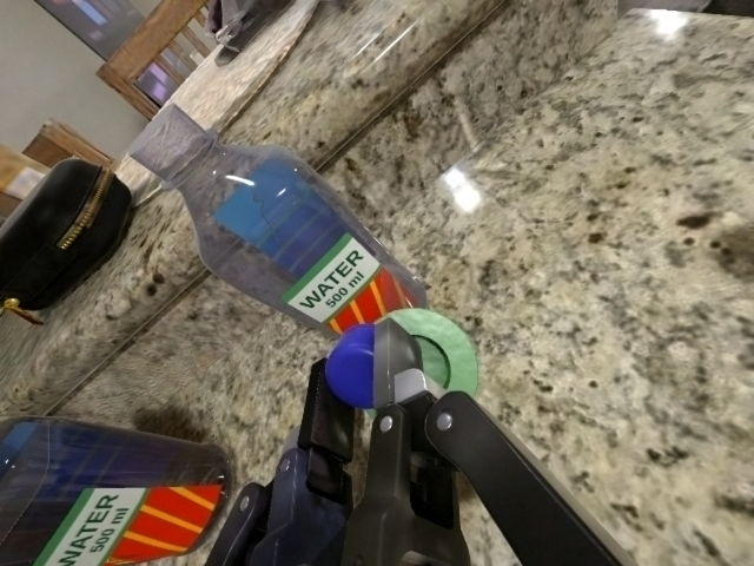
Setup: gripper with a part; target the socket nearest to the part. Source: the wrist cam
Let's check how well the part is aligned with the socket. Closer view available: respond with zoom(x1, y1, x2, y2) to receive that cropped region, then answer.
zoom(290, 230, 530, 470)
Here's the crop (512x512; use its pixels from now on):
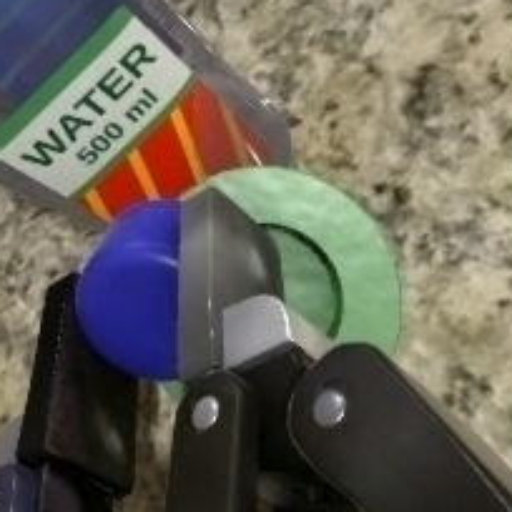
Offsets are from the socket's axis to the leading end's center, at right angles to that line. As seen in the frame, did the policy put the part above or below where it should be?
Above
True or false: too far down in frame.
False
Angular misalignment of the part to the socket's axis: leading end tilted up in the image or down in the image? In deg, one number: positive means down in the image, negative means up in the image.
-26
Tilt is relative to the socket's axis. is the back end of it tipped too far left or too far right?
left
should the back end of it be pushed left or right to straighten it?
right
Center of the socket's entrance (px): (265, 300)
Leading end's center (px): (173, 265)
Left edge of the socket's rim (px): (188, 299)
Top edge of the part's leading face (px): (164, 197)
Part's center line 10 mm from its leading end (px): (160, 294)
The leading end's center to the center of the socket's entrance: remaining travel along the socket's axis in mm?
Hard to tell from nearly end-on: roughly 0 to 15 mm. A side view would help.
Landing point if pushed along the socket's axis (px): (178, 260)
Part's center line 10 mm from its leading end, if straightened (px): (167, 272)
